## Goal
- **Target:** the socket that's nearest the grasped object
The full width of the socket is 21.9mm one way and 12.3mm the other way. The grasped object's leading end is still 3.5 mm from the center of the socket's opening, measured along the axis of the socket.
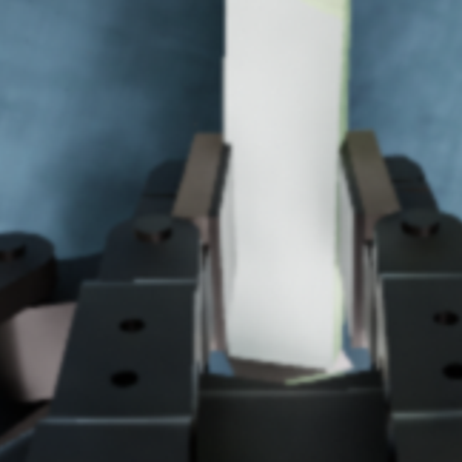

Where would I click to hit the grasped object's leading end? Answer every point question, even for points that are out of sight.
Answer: x=286, y=352

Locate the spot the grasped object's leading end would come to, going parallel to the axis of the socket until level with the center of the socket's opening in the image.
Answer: x=285, y=366

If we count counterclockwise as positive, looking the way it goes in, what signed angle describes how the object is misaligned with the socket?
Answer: -32.4°

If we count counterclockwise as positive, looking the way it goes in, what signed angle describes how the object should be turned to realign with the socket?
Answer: 32.4°

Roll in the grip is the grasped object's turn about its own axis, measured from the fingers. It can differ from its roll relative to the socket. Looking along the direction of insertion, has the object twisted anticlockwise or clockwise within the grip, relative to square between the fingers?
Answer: clockwise

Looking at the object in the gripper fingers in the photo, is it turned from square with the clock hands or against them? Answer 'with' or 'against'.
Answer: with

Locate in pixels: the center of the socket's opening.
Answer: x=287, y=359

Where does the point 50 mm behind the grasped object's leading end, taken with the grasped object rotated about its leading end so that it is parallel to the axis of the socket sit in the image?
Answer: x=292, y=103

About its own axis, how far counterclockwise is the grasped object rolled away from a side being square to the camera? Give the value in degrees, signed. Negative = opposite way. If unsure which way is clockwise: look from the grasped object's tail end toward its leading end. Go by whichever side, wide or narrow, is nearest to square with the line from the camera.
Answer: -14.3

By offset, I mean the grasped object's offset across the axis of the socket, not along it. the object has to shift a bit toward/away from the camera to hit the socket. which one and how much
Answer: away, 2.3 mm

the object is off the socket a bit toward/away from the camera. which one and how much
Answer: toward, 2.3 mm

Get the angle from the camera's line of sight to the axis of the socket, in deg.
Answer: 51.4°

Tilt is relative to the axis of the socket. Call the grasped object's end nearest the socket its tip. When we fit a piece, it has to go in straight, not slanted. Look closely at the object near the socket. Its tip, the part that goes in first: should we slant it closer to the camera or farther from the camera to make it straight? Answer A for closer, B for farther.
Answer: B

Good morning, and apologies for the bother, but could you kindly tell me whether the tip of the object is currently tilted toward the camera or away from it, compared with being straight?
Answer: Toward

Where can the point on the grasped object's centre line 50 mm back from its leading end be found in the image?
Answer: x=290, y=91

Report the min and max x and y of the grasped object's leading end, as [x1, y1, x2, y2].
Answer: [227, 332, 343, 372]

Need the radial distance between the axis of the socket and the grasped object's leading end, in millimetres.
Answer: 2.3 mm
